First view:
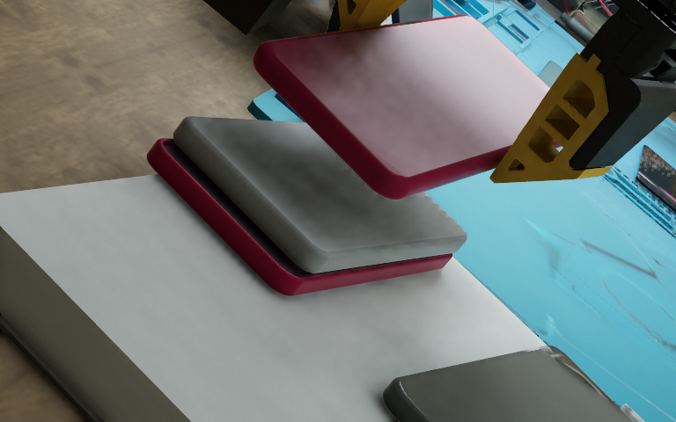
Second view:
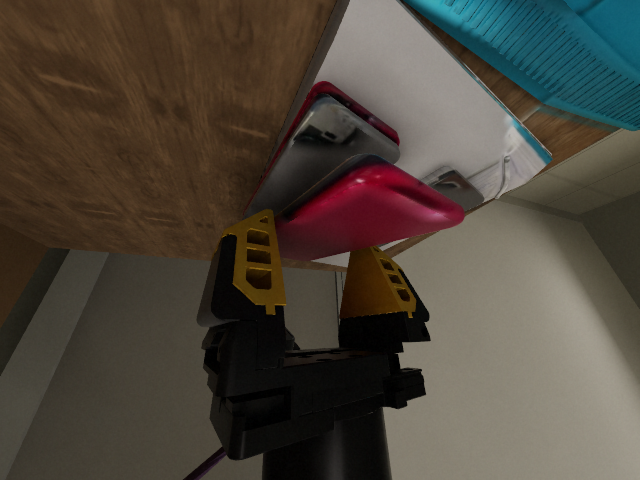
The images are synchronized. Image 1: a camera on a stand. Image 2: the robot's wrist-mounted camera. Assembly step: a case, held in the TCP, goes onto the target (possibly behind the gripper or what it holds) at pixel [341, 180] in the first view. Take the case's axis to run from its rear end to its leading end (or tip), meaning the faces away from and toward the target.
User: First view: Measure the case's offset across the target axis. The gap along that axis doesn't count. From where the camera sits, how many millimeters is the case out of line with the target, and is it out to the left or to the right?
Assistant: 6 mm, to the right
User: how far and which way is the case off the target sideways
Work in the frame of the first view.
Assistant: 6 mm right
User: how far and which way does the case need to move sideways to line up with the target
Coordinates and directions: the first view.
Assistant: 6 mm left
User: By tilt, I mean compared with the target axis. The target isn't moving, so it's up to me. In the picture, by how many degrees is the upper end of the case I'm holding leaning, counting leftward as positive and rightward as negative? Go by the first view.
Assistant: 2°
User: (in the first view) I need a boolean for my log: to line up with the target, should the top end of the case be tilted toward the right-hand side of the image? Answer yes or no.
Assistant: yes
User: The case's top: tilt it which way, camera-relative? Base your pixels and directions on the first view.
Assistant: Away from the camera.
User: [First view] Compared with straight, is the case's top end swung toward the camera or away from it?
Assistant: The top end is swung toward the camera.
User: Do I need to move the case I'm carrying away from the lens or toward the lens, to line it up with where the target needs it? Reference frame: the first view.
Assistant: I need to move it toward the lens.
